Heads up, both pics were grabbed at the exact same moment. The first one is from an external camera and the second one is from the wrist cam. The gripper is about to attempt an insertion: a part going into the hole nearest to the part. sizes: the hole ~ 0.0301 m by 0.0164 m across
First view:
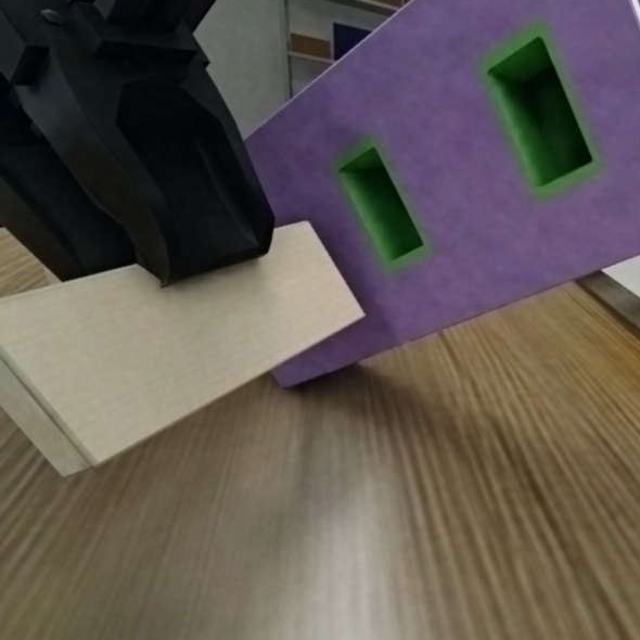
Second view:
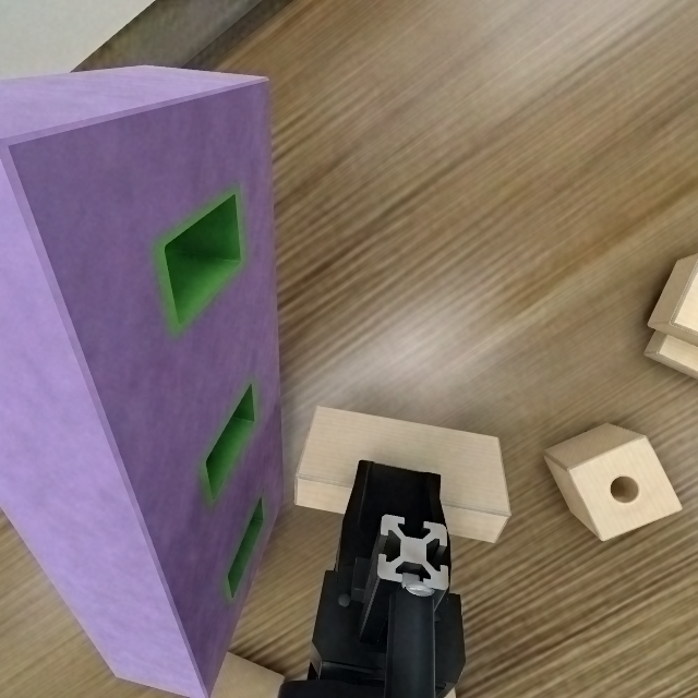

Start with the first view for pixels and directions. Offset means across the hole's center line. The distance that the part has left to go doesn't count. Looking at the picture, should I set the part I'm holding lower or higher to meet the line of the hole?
higher

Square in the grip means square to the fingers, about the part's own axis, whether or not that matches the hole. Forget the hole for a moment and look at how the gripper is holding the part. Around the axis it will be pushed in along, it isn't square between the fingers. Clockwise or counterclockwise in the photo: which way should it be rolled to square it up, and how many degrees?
counterclockwise, 2.3 degrees

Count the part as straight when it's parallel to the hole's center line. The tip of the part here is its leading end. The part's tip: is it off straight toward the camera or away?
Toward, by 1.7°.

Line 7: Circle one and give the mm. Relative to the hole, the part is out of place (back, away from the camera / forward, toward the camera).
Back, away from the camera, 12 mm

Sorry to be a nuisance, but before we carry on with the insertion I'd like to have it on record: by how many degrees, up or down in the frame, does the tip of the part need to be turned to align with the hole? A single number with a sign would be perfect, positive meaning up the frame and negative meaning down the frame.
-3.3°
